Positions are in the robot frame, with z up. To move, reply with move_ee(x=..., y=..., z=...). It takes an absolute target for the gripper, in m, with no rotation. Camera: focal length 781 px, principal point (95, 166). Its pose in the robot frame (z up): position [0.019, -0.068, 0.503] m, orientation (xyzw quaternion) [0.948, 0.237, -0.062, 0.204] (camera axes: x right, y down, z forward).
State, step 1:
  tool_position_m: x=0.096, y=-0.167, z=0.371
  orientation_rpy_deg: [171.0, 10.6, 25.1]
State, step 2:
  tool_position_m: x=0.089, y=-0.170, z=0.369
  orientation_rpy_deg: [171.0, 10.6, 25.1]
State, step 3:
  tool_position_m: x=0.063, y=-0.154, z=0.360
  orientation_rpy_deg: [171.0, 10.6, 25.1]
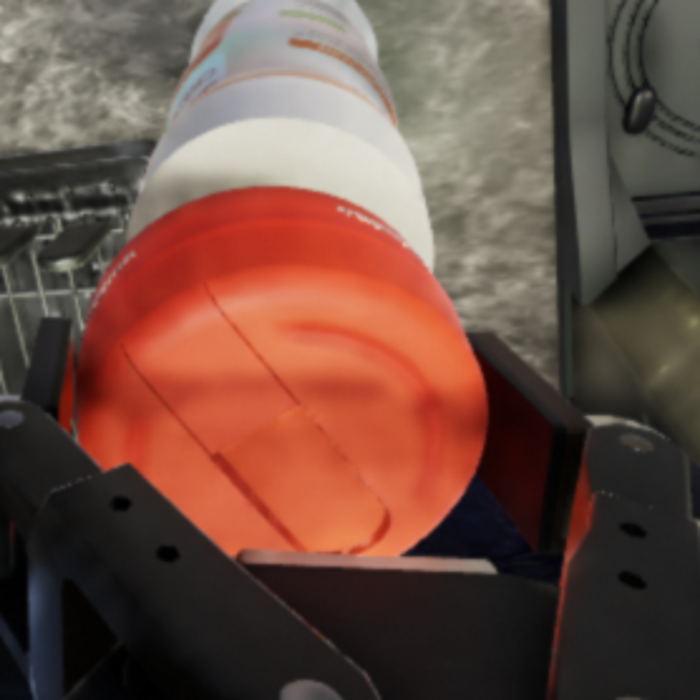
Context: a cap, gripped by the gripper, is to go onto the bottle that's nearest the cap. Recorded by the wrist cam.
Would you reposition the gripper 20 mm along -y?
move_ee(x=0.063, y=-0.174, z=0.360)
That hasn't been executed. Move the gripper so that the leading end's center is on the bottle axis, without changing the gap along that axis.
move_ee(x=0.059, y=-0.141, z=0.360)
